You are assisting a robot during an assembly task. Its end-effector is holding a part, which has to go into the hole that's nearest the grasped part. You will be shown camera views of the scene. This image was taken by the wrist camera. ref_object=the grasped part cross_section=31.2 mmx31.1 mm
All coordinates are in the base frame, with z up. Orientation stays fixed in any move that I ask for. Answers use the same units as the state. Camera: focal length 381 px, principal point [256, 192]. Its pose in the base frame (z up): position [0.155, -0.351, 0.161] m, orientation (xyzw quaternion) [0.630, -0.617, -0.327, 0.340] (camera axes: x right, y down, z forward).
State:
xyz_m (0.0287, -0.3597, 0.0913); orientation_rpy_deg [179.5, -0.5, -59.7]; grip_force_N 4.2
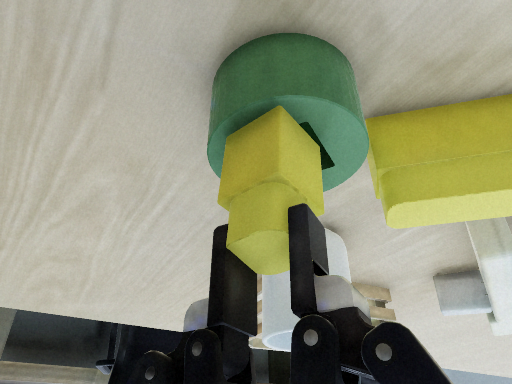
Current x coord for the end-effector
0.0287
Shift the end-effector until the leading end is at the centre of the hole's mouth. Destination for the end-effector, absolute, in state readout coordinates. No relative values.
(0.0156, -0.3674, 0.0893)
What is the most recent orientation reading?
[179.5, -0.5, -59.7]
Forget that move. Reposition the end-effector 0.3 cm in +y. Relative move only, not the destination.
(0.0000, 0.0030, 0.0000)
